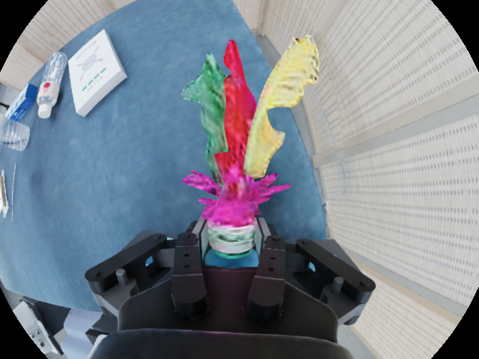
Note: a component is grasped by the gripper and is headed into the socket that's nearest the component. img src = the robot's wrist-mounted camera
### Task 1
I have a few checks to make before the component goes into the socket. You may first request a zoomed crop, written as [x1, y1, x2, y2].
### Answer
[90, 90, 340, 340]
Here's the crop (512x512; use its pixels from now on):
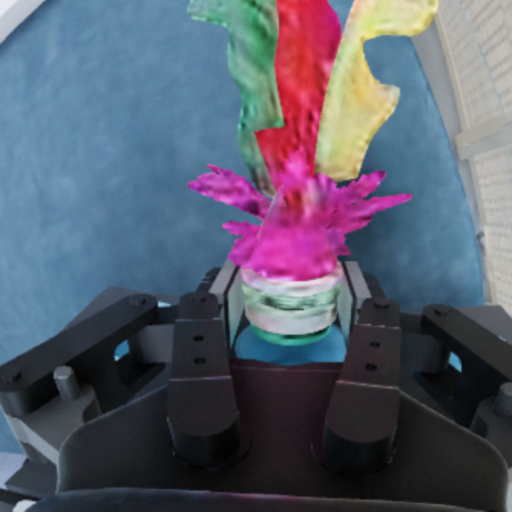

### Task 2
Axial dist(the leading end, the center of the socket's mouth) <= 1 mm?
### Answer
No

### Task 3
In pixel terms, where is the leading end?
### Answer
(290, 324)

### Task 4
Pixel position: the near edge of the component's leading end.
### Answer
(289, 345)

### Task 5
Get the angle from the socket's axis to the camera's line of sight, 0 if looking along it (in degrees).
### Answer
53

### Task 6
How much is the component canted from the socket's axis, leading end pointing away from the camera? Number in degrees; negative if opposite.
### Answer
-4

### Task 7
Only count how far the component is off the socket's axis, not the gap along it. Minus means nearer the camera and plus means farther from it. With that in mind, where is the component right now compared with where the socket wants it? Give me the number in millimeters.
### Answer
+3.5 mm

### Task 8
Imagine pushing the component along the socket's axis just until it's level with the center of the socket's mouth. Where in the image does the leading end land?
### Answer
(290, 340)

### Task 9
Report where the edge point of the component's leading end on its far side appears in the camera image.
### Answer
(291, 306)

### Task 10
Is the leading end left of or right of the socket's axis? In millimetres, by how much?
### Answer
2.1 mm left

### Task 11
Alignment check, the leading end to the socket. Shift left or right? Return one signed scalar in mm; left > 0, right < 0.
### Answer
-2.1

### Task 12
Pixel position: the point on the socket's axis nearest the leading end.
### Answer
(295, 329)

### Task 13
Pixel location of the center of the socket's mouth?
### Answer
(294, 345)

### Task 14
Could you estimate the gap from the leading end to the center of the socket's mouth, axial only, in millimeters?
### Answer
9.0

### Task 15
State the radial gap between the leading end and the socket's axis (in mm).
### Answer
4.1
